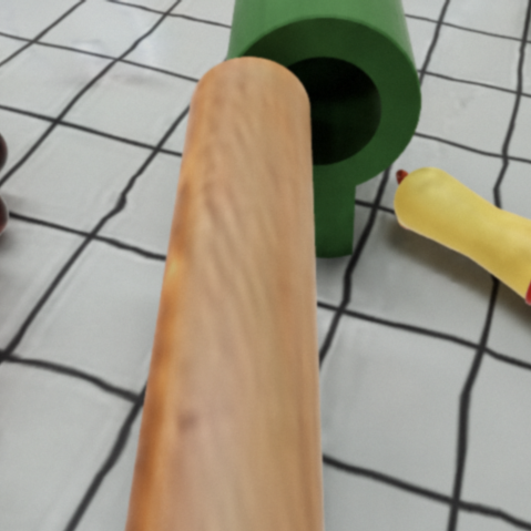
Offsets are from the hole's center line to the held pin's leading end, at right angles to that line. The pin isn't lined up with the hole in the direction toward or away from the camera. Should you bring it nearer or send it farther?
Farther

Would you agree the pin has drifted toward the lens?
Yes

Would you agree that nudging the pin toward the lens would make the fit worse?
Yes

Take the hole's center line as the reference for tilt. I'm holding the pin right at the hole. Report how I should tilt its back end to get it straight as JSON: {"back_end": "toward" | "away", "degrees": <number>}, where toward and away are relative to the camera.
{"back_end": "toward", "degrees": 2}

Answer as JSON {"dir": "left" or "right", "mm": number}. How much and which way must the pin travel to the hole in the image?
{"dir": "right", "mm": 16.0}

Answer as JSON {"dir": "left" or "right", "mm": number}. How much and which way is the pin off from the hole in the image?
{"dir": "left", "mm": 16.0}
